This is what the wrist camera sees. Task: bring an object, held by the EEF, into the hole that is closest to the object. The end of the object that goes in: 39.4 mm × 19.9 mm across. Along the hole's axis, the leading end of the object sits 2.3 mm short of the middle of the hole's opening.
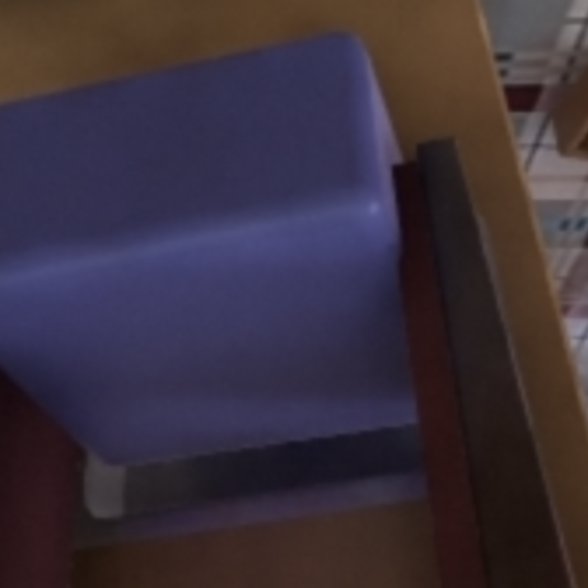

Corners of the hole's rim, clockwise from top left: (96, 296), (448, 230), (493, 459), (82, 521)
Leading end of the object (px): (273, 358)
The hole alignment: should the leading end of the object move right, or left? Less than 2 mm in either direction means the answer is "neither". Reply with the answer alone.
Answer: neither
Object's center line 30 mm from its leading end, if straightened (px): (183, 243)
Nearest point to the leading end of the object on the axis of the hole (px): (268, 362)
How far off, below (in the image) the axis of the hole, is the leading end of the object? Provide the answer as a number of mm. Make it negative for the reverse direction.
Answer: -0.3
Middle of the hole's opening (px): (274, 369)
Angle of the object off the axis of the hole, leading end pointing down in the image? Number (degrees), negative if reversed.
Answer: 6.0
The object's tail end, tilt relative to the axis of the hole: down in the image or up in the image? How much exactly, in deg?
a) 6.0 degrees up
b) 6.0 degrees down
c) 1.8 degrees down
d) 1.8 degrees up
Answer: a
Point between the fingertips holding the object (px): (219, 253)
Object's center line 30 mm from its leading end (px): (183, 211)
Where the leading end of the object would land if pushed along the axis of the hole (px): (279, 365)
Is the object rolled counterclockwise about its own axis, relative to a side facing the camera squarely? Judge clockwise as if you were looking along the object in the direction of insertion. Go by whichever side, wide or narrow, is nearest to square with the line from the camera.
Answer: No
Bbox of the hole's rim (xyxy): [82, 230, 493, 521]
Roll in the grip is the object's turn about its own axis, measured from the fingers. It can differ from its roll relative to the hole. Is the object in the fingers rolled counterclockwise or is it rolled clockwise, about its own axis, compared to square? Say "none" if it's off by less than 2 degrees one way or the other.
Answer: none
